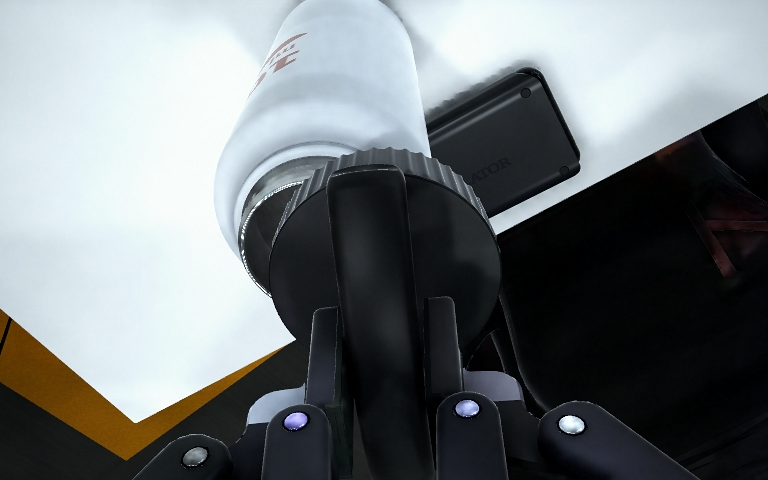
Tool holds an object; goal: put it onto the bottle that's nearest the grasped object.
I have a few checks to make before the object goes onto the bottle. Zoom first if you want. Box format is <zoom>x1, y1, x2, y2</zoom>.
<zoom>190, 0, 640, 450</zoom>
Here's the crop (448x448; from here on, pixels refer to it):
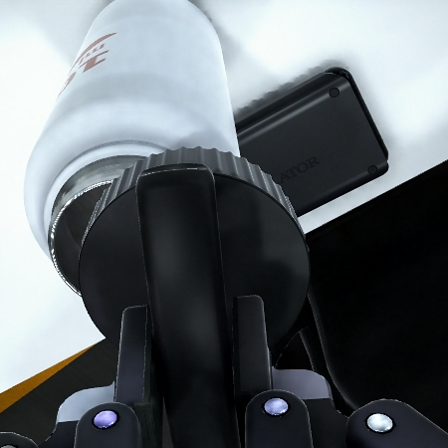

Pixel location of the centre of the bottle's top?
[129, 250]

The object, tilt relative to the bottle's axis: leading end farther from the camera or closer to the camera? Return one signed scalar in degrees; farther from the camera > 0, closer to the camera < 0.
4

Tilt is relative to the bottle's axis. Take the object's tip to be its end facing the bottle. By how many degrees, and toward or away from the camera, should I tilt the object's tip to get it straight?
4 degrees, toward the camera.

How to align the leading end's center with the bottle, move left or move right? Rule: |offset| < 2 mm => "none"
left

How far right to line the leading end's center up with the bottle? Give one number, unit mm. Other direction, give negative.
-21.9

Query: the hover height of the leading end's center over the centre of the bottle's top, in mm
20.5 mm

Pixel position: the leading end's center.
[193, 245]

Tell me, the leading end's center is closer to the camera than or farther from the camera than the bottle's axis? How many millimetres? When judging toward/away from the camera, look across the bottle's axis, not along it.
closer, 16.0 mm

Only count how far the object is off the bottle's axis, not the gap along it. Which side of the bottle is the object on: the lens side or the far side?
the lens side

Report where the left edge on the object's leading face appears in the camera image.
[88, 239]

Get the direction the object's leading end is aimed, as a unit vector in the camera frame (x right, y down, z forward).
[-0.01, -0.46, 0.89]

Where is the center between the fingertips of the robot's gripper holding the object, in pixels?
[195, 332]

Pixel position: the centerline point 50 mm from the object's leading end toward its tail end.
[196, 336]

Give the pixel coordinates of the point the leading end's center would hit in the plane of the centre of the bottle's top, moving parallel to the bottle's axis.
[192, 214]
